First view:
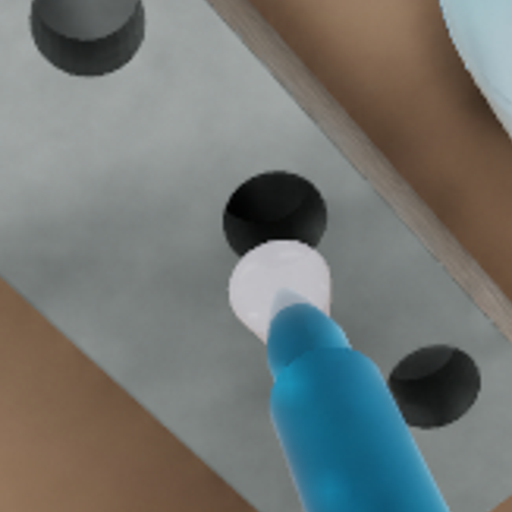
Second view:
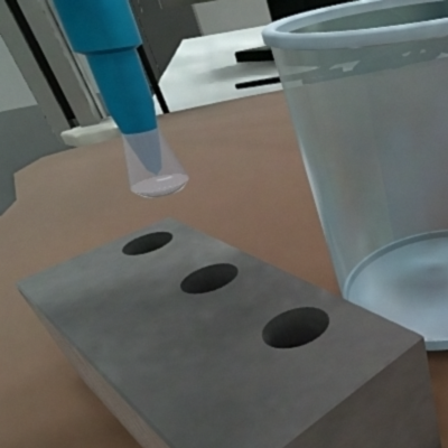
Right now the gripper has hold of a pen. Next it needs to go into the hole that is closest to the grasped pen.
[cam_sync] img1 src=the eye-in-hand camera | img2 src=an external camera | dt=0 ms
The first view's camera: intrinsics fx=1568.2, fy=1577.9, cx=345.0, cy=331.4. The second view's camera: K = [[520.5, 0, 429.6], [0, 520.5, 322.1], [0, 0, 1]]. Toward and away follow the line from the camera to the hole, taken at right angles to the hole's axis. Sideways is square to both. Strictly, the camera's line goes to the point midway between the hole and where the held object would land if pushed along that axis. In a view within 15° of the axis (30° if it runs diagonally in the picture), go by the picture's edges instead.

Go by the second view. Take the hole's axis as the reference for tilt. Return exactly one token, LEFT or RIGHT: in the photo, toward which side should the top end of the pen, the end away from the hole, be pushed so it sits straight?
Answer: LEFT
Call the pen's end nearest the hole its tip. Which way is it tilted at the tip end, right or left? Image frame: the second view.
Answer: left
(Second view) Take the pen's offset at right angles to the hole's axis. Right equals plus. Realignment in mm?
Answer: 2.0 mm
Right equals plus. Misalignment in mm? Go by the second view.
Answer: -2.0 mm
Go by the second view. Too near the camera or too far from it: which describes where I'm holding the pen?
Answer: Too far from it.
